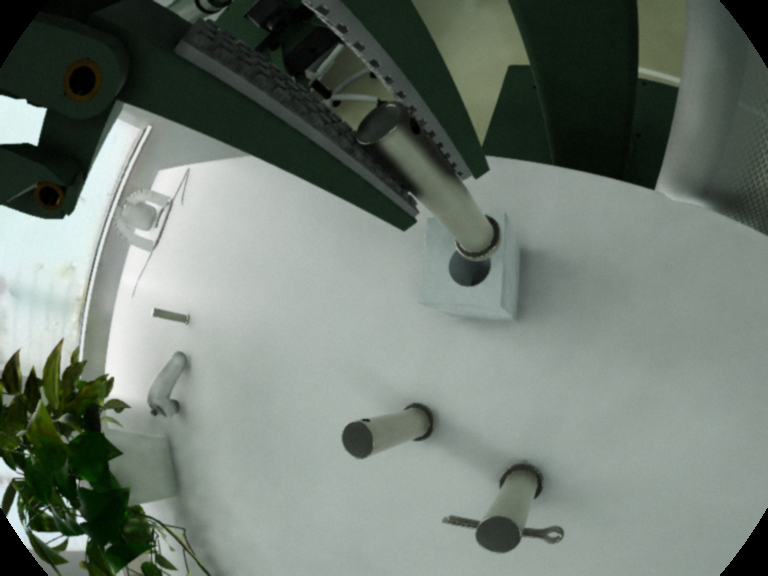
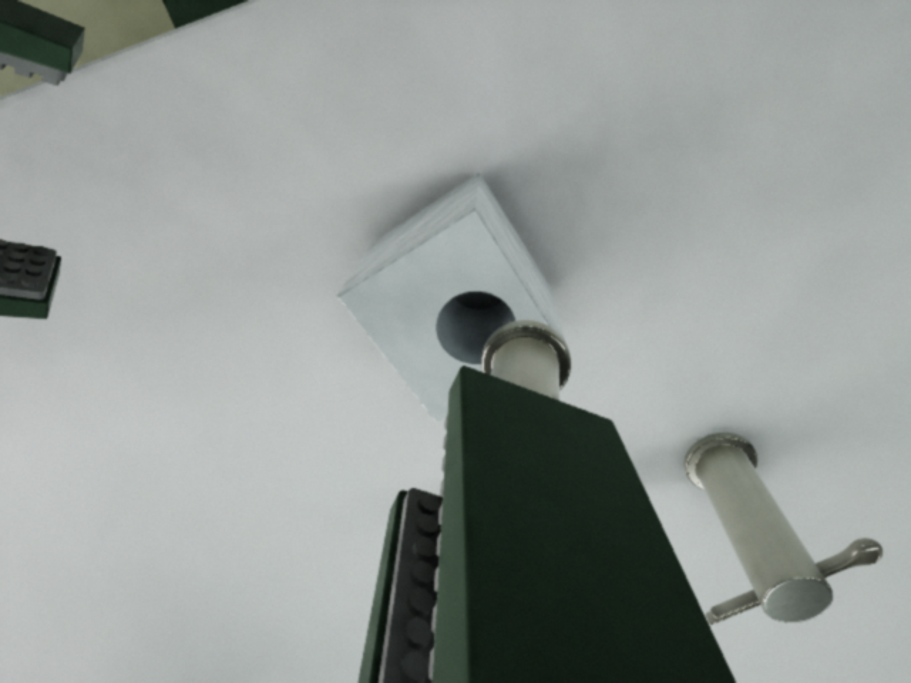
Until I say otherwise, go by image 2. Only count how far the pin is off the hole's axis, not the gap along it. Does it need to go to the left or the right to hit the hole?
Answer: left

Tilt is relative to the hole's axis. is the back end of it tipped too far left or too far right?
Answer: left

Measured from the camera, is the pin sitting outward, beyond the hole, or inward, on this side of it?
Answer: Inward

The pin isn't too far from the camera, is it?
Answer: No, it isn't.

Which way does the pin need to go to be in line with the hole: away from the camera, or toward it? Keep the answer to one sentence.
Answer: It needs to go away from the camera.
